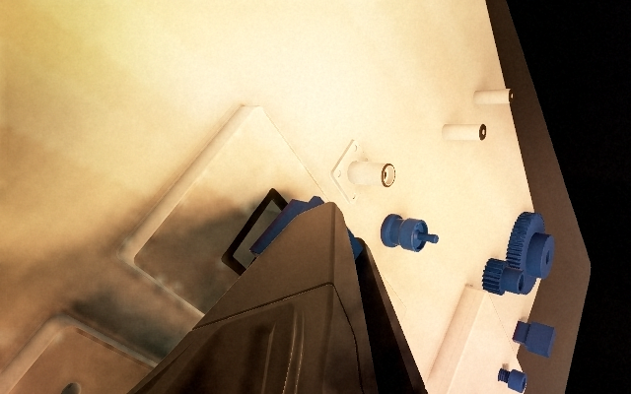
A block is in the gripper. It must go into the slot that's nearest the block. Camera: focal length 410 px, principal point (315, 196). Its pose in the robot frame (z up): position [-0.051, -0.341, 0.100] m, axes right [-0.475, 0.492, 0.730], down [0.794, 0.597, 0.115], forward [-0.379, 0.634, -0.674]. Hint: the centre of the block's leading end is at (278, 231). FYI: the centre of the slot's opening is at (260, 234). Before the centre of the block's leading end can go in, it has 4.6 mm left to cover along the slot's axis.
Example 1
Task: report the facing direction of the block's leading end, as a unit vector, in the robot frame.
[-0.10, 0.12, -0.99]
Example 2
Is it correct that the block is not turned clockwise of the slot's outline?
No
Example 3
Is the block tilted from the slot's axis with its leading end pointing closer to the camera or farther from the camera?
farther
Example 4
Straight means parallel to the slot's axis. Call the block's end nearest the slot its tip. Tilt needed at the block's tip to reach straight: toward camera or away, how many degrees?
Toward, 8.5°
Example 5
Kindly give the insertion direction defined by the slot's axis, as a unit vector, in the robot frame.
[0.00, 0.00, -1.00]
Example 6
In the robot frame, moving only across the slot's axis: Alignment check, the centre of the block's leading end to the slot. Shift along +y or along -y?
-y
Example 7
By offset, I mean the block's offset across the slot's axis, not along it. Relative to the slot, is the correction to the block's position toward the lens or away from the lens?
Toward the lens
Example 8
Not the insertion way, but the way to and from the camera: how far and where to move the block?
2 mm closer to the camera
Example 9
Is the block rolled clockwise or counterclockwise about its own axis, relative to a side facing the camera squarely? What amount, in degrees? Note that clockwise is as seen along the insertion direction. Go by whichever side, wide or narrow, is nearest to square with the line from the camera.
clockwise, 25.3°
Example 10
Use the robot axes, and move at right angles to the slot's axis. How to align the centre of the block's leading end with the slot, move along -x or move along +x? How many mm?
+x, 2 mm
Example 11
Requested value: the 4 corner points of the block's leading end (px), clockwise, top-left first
(292, 198), (305, 214), (263, 265), (248, 249)
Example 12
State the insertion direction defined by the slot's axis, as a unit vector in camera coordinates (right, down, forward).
[-0.73, -0.11, 0.67]
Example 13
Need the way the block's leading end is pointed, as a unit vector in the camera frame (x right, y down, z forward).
[-0.62, -0.12, 0.78]
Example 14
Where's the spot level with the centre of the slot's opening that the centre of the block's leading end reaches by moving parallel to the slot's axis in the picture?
(267, 228)
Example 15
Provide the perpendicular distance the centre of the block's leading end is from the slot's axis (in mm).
3 mm
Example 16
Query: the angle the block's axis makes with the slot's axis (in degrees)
8.8°
